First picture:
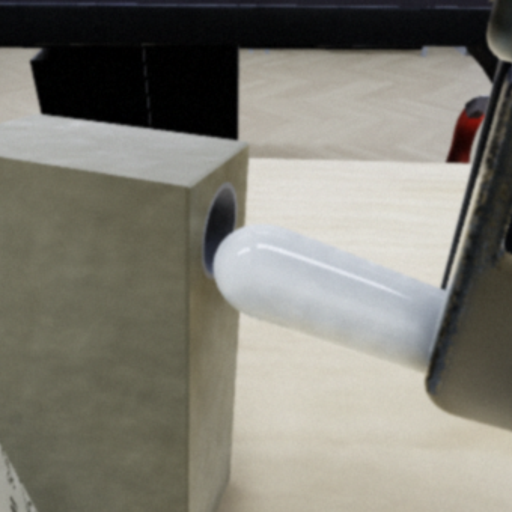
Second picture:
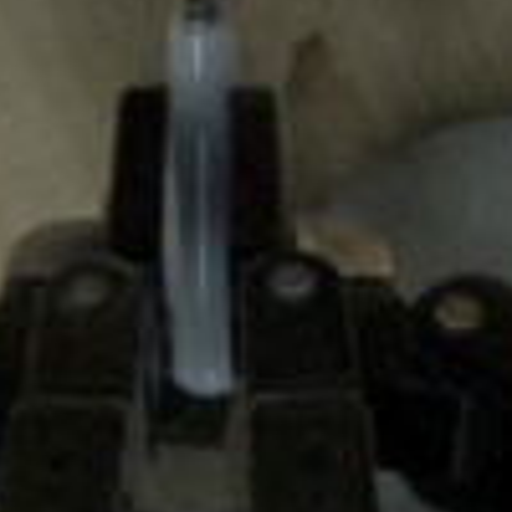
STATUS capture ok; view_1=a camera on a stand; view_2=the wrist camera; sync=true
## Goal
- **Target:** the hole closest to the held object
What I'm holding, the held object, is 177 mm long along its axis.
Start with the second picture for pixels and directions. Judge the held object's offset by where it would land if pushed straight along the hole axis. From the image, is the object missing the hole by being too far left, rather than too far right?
No
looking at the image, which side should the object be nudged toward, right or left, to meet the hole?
left
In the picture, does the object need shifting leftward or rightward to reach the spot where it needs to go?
It needs shifting leftward.
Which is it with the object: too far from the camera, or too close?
Too close to the camera, 3.1 mm.
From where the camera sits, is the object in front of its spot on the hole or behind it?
in front
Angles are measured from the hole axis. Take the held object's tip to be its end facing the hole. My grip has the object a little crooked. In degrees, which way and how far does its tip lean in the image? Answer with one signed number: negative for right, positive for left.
6°
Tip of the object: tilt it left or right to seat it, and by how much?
Right by 6°
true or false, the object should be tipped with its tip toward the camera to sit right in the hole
false
